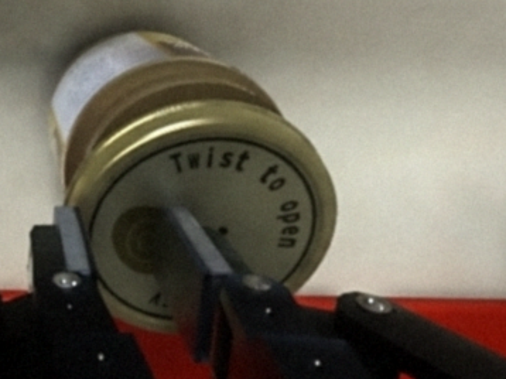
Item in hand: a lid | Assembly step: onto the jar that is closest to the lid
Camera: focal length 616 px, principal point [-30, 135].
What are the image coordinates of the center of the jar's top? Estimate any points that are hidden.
[191, 190]
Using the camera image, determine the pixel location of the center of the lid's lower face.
[190, 218]
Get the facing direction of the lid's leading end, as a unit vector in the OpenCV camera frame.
[0.03, -0.45, 0.89]
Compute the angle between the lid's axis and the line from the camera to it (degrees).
38.1
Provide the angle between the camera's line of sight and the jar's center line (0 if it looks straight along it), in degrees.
28.0
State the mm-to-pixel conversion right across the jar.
3.4
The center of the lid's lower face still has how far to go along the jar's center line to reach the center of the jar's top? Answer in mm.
13.5 mm
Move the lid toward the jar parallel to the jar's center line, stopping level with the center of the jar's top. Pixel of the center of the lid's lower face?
[177, 199]
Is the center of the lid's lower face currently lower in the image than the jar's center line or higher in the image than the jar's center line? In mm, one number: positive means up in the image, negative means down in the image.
-3.0
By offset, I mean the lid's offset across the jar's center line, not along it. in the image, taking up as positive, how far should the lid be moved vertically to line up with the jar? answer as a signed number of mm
+3.0 mm
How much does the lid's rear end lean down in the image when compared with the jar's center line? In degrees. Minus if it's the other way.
+9.3
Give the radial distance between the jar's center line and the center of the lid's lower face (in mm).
4.9
